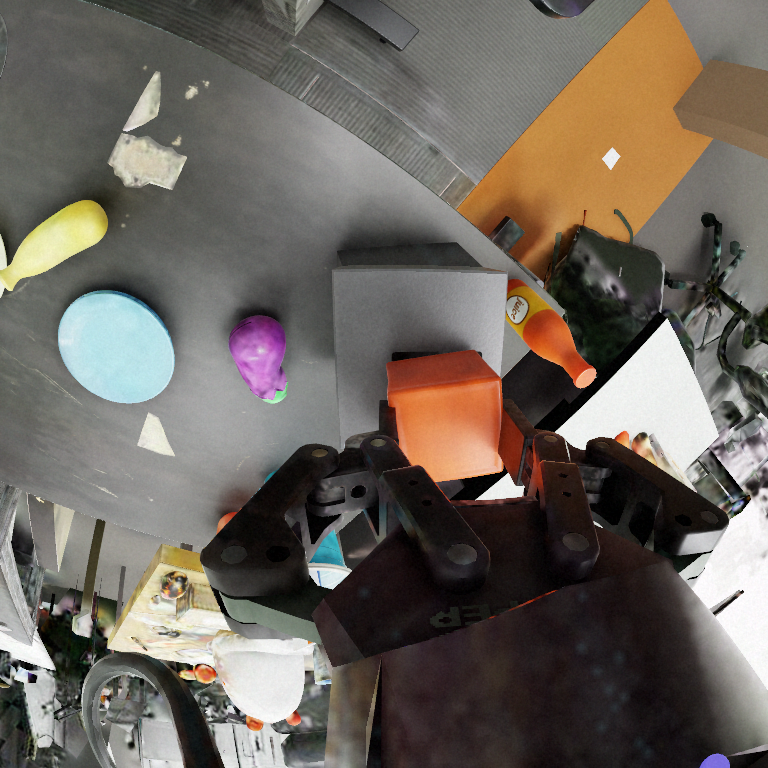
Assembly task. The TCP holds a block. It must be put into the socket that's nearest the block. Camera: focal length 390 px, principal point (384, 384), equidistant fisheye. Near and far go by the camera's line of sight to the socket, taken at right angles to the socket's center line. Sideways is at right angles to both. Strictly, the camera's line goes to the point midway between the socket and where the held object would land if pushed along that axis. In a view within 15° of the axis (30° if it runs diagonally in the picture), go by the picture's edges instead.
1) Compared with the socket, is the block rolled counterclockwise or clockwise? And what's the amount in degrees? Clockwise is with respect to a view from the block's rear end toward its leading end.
8° counterclockwise

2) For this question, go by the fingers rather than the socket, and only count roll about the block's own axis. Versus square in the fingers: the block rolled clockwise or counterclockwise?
Counterclockwise

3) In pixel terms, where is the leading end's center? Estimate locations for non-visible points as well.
(435, 396)

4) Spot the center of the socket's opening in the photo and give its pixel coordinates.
(435, 394)

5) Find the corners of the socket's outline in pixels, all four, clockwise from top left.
(391, 351), (482, 351), (475, 432), (390, 433)

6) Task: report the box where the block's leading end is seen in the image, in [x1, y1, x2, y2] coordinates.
[384, 348, 480, 440]

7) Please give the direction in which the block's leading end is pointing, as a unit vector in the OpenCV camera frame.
[-0.01, -0.35, 0.94]

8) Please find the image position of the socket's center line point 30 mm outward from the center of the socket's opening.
(444, 417)

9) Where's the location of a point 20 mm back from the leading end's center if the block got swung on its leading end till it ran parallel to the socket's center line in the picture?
(440, 411)

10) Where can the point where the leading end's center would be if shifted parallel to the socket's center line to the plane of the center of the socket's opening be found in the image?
(434, 394)
